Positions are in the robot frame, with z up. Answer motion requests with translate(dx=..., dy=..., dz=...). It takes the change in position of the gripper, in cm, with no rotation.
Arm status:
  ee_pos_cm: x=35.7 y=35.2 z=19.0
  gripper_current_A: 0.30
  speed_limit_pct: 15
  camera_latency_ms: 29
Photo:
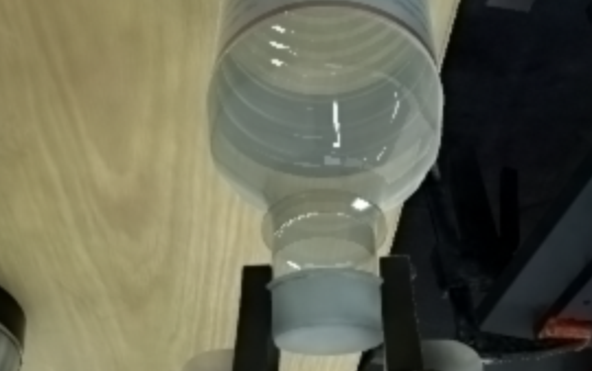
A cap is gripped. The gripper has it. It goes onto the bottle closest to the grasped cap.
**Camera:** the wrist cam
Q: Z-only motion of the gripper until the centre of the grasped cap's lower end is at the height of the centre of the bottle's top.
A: translate(dx=0.0, dy=0.0, dz=-1.1)
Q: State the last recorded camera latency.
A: 29 ms
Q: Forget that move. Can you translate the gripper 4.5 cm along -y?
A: translate(dx=0.0, dy=-4.5, dz=0.0)
